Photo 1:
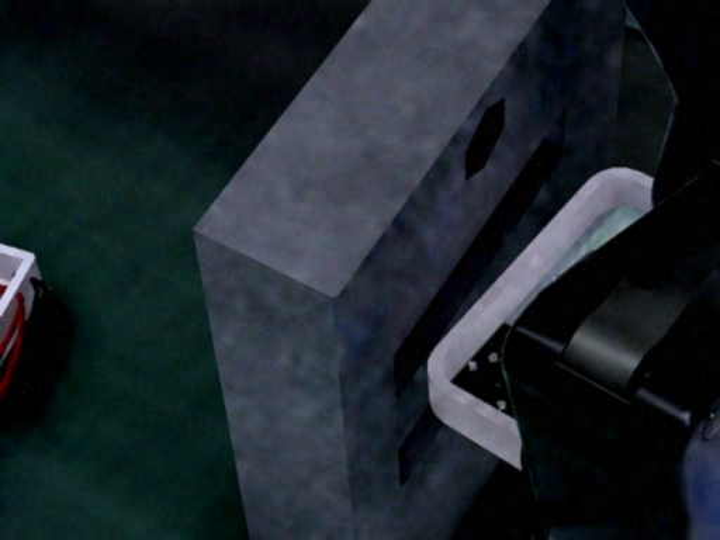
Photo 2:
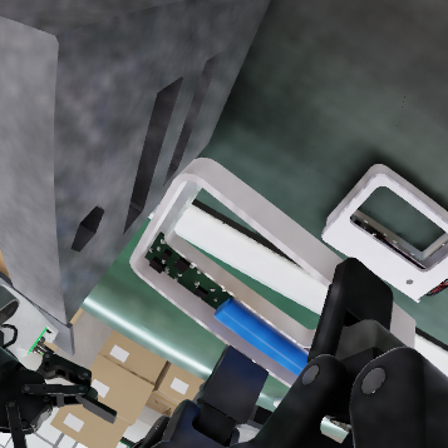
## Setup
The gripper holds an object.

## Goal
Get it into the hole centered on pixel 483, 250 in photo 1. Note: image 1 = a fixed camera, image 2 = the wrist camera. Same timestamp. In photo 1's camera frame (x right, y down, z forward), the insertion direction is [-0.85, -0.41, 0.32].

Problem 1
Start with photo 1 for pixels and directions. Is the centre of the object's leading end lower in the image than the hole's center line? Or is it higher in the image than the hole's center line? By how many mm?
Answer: Lower, 2.4 mm
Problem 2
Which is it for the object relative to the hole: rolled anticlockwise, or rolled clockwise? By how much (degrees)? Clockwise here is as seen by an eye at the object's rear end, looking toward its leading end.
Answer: Clockwise, 2°
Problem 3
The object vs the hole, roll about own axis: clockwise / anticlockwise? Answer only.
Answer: Clockwise
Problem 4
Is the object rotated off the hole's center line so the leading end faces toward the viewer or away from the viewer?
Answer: Away
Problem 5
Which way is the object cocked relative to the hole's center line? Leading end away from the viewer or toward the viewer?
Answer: Away
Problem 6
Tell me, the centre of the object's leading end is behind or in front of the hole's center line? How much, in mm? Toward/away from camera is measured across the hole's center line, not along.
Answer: In front, 14.2 mm
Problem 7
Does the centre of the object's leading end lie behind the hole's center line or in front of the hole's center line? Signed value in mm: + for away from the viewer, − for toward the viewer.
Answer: -14.2
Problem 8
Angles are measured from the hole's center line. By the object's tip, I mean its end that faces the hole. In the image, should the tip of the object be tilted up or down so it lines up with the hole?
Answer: down
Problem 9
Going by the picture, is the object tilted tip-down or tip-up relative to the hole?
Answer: tip-up
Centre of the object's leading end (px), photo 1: [514, 279]
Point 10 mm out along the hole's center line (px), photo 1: [528, 271]
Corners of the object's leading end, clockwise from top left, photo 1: [600, 166], [599, 202], [424, 396], [421, 362]
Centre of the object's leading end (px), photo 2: [156, 216]
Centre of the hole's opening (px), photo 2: [148, 165]
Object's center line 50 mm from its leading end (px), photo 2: [268, 299]
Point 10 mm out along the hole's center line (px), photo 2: [172, 178]
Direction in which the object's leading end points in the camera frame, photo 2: [-0.80, -0.60, 0.00]
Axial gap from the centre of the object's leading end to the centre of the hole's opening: 11.9 mm
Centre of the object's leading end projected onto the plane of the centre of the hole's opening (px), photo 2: [128, 199]
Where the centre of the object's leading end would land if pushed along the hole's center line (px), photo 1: [459, 253]
